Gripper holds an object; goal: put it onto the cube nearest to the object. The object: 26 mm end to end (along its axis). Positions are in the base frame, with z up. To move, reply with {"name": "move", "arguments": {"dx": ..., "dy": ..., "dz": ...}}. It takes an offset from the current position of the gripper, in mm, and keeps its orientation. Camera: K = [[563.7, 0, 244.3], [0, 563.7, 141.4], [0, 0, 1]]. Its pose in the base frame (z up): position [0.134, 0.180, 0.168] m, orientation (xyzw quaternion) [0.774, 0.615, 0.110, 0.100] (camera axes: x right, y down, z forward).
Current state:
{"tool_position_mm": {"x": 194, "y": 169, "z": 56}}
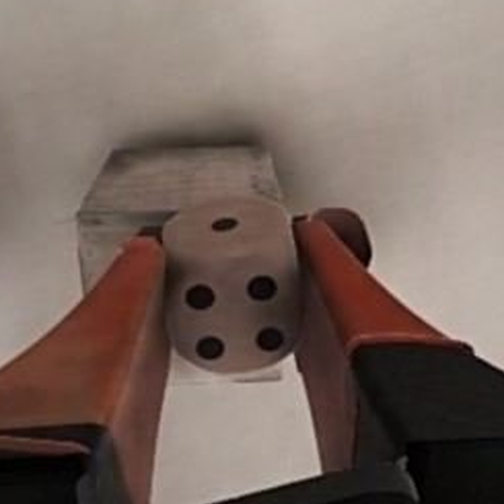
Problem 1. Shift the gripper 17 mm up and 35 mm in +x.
{"name": "move", "arguments": {"dx": 35, "dy": 0, "dz": 17}}
